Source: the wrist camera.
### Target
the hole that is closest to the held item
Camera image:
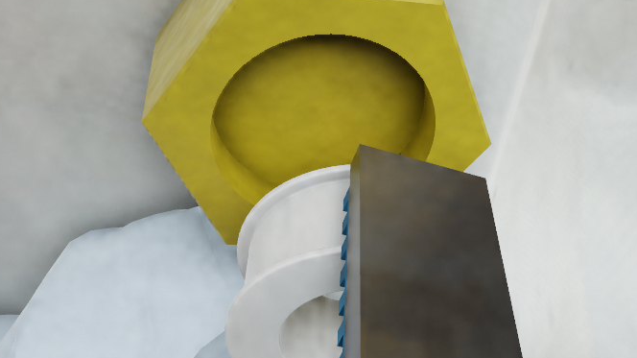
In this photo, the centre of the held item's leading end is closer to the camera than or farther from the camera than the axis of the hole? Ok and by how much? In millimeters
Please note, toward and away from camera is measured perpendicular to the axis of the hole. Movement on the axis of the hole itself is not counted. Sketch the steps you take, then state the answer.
Leading end at [361, 255], hole at [324, 135]
Gap along the axis ≈ 22.8 mm
Pushed straight in, it lands at [344, 163]
Its miss has a component of 30.7 px farther from the camera
Scale that way ≈ 4.77 px/mm
Offset = 30.7 / 4.77 = 6.4 mm
Answer: 6.4 mm farther

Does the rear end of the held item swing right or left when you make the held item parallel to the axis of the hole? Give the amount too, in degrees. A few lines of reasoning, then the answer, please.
Leading end at [361, 255]
10 mm back along its center line: [362, 309]
If it were straight, that would be at [371, 305]
The difference has a component of 9.6 px left
At about 7.25 px/mm, that's 9.6 / 7.25 = 1.3 mm
Its rear end leans asin(1.3 / 10) = 7° that way, so its leading end points right
Answer: 7 degrees right

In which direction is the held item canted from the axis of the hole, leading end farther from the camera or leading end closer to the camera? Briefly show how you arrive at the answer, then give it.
Leading end at [361, 255]
10 mm back along its center line: [362, 309]
If it were straight, that would be at [371, 305]
The difference has a component of 3.1 px farther from the camera
At about 4.91 px/mm, that's 3.1 / 4.91 = 0.6 mm
Its rear end leans asin(0.6 / 10) = 3° that way, so its leading end points closer to the camera
Answer: closer

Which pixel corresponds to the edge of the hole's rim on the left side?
[213, 155]

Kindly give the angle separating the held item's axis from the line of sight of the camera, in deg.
48

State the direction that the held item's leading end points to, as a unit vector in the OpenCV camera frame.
[0.00, -0.66, 0.75]

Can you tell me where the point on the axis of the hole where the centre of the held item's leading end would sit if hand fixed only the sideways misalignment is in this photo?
[339, 226]
